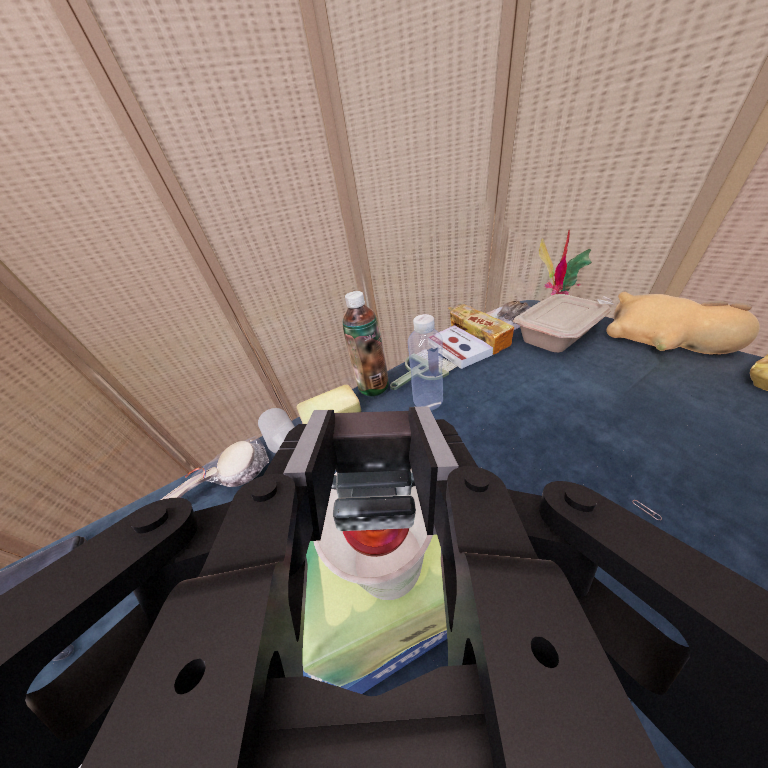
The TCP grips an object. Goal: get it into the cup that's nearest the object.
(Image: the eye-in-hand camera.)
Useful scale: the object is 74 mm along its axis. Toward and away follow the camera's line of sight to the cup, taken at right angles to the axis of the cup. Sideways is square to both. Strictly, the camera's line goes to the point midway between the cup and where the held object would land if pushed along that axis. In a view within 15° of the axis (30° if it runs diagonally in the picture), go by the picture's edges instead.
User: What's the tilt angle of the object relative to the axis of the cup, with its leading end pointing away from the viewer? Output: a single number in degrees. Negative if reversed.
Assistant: 4
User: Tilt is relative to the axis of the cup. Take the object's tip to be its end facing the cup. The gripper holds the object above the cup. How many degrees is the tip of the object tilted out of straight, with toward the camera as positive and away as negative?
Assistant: -4°
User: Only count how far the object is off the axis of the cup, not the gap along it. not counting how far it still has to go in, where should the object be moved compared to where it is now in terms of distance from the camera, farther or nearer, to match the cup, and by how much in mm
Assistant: farther, 11 mm
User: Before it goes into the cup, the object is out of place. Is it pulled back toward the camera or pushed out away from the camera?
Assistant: Pulled back
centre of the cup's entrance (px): (372, 508)
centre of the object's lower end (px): (375, 519)
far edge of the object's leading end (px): (365, 489)
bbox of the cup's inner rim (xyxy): [316, 459, 431, 576]
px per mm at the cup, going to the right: 1.7
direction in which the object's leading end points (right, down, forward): [0.00, 0.76, 0.64]
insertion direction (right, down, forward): [0.14, 0.76, 0.63]
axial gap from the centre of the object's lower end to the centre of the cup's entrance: 9 mm
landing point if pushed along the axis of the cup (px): (378, 526)
